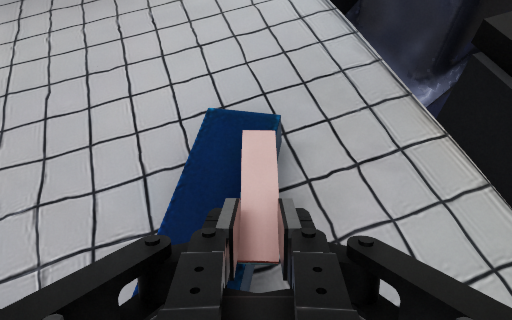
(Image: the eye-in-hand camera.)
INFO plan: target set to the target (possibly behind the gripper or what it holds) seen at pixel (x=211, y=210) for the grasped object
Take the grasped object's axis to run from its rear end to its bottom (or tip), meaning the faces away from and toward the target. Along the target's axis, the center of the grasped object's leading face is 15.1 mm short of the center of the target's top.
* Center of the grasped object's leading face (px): x=258, y=193
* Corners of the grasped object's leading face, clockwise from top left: x=242, y=134, x=276, y=134, x=278, y=265, x=238, y=264
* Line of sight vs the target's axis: 28.3 degrees
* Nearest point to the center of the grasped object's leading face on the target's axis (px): x=206, y=198
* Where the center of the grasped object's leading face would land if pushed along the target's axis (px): x=260, y=206
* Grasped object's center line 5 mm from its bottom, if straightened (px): x=258, y=188
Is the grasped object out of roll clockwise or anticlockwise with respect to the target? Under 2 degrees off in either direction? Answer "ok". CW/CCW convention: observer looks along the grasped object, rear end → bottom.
Anticlockwise
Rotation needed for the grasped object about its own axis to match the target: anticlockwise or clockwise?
Clockwise
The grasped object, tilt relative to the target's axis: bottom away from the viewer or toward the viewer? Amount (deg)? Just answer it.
8.3 degrees away
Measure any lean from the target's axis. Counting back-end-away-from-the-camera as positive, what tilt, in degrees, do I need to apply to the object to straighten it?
8.3 degrees
